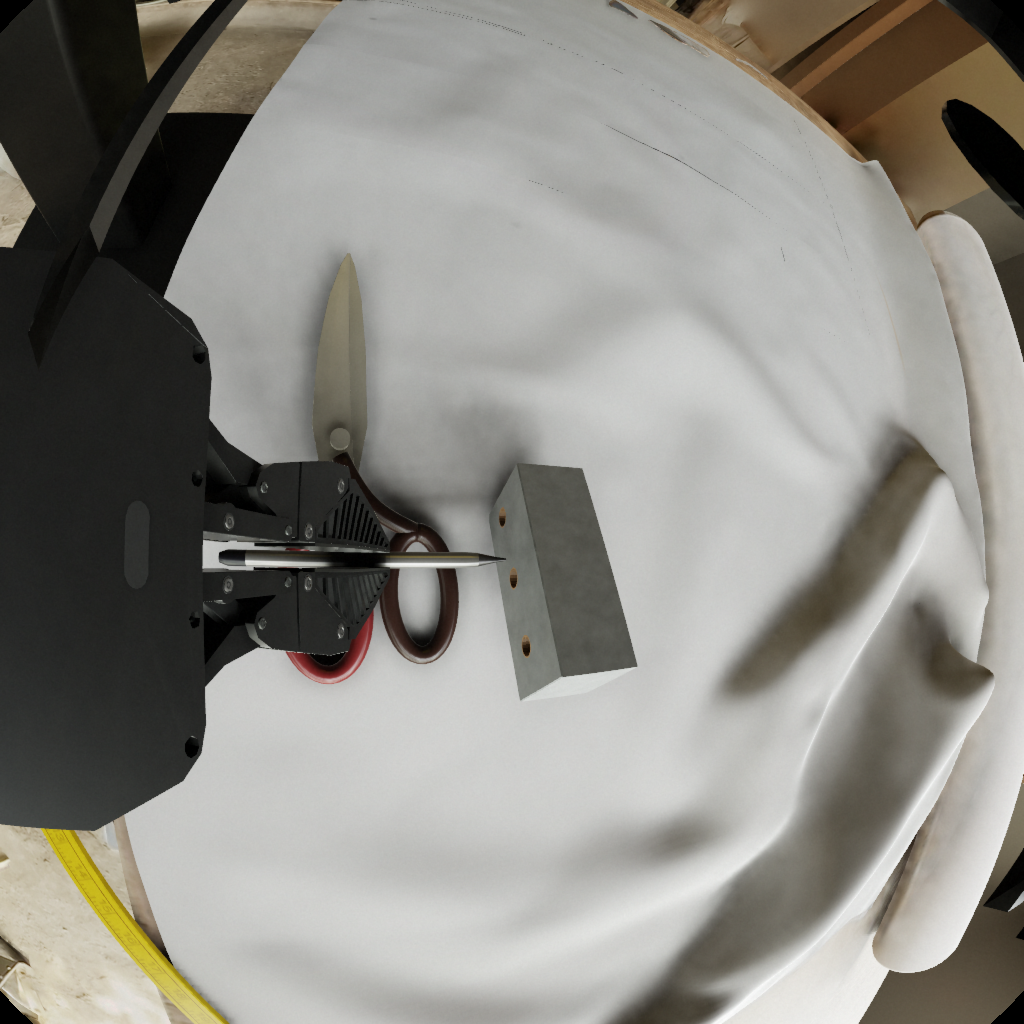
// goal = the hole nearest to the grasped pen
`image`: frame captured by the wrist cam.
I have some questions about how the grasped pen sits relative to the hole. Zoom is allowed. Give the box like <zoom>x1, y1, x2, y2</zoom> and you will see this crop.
<zoom>440, 520, 540, 620</zoom>
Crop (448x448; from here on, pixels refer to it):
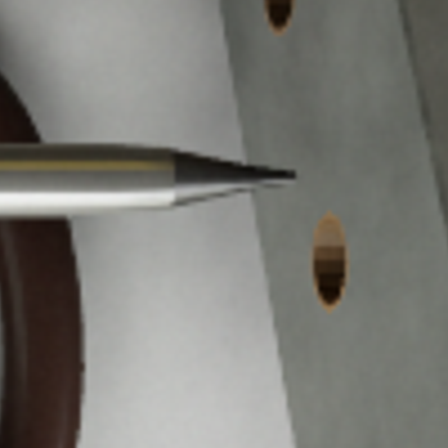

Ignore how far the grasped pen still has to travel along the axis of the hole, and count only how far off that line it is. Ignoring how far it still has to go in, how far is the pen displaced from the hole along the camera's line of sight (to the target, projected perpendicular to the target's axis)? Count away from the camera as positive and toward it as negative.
+4.3 mm

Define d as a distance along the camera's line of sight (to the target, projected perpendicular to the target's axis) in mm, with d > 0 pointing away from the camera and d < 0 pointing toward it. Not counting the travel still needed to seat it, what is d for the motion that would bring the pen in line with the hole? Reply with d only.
-4.3
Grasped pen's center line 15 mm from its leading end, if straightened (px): [159, 177]
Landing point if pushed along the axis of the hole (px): [313, 177]
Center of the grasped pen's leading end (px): [297, 177]
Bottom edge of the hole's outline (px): [329, 305]
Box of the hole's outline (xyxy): [313, 218, 345, 305]
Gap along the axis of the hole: 1.8 mm
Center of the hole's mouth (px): [329, 261]
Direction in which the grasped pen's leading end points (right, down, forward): [0.95, 0.02, 0.31]

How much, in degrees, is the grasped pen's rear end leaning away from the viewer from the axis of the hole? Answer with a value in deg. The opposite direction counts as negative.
3
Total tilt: 3 degrees
